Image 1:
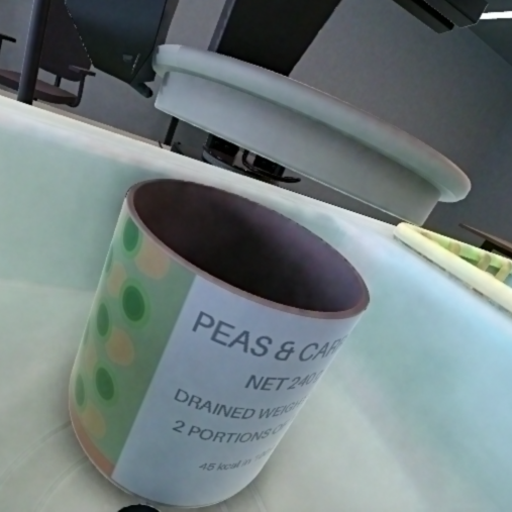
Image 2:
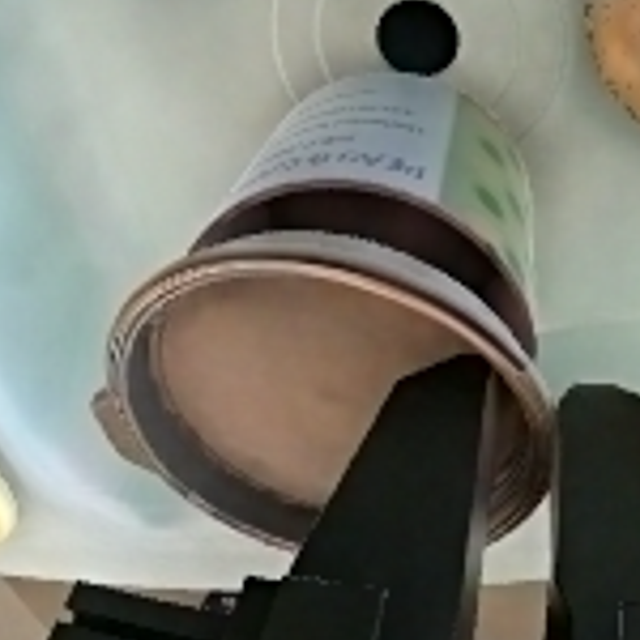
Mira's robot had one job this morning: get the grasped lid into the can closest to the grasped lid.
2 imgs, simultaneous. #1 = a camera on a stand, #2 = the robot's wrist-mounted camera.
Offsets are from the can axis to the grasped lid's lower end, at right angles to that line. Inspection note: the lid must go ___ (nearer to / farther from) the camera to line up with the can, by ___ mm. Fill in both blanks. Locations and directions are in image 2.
Farther from, 5.6 mm
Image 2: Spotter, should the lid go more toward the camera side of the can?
No
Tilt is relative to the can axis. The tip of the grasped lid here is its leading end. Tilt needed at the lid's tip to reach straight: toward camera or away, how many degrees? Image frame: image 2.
Away, 6°
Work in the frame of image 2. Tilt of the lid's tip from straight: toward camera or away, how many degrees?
Toward, 6°
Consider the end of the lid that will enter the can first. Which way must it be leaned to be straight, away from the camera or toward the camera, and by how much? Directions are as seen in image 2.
Away from the camera, 6°
